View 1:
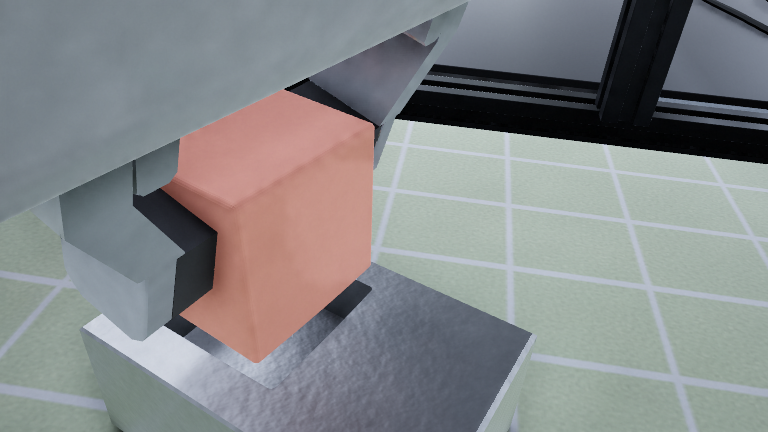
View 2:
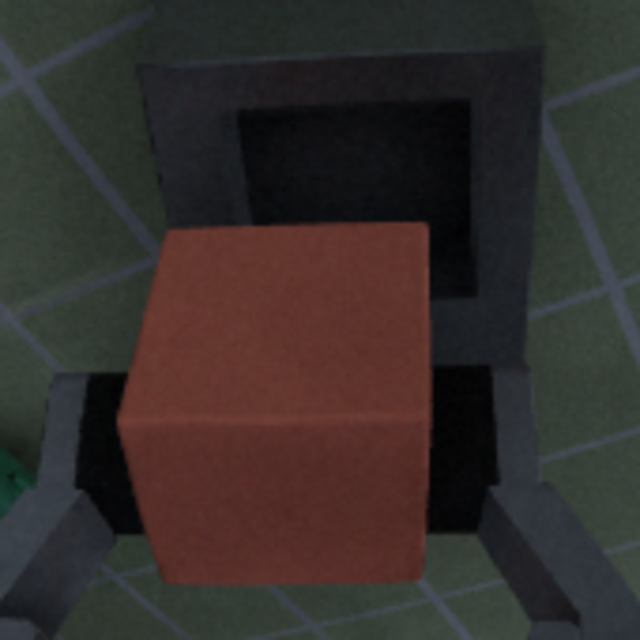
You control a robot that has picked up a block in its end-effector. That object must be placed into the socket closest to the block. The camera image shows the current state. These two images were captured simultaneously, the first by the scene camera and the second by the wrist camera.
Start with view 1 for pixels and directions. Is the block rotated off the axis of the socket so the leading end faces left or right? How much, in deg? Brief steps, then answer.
Leading end at (252, 272)
30 mm back along its center line: (241, 143)
If it were straight, that would be at (240, 141)
The difference has a component of 1.3 px right
At about 5.94 px/mm, that's 1.3 / 5.94 = 0.2 mm
Its rear end leans asin(0.2 / 30) = 0° that way
Answer: 0°
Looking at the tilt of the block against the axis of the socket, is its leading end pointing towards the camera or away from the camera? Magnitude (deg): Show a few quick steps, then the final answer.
If it were straight, the block would be seen about 49° from end-on
It's seen about 48° from end-on
Its rear end leans 49 - 48 = 1° towards the camera, so its leading end points away from the camera
Answer: 1° away
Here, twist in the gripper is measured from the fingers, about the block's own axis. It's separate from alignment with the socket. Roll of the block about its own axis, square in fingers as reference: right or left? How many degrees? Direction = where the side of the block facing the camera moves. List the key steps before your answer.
Across its leading end, its midline runs from (186, 322) to (307, 231)
Square in the fingers, that would run from (186, 323) to (306, 231)
So it's rolled about 1° left
Answer: 1° left
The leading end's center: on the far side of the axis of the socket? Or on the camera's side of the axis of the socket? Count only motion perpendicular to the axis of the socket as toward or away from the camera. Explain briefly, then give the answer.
View 1: leading end at (252, 272), socket at (263, 300)
View 2: leading end at (302, 318), socket at (356, 210)
Let g be the gap along the axis, d the offset away from view 1's camera, and s the offset to the right in view 1
s ≈ -1.7 mm
In view 1 it looks 5.8 mm out along the axis: 0.73 g + 0.69 d + 0.01 s = 5.8
In view 2 it looks 15.2 mm out along the axis: 0.61 g - 0.59 d + 0.53 s = 15.2
Solving: g = 17.1 mm, d = -9.6 mm
Answer: camera's side
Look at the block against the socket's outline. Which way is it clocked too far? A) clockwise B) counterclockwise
A
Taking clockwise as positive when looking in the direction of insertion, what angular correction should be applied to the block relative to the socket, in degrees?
-2°
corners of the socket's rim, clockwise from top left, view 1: (143, 313), (255, 232), (374, 288), (273, 392)
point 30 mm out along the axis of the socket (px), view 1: (254, 192)
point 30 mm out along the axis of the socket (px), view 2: (356, 353)
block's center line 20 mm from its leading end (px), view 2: (295, 428)
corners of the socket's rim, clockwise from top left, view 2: (217, 110), (482, 97), (477, 298), (248, 307)
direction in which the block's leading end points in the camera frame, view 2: [0.04, -0.69, 0.72]
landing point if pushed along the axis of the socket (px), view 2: (306, 241)
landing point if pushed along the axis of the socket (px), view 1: (258, 331)
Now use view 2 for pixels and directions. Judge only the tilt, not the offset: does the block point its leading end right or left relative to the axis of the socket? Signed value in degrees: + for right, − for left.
+1
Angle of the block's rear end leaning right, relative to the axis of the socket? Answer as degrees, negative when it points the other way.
-1
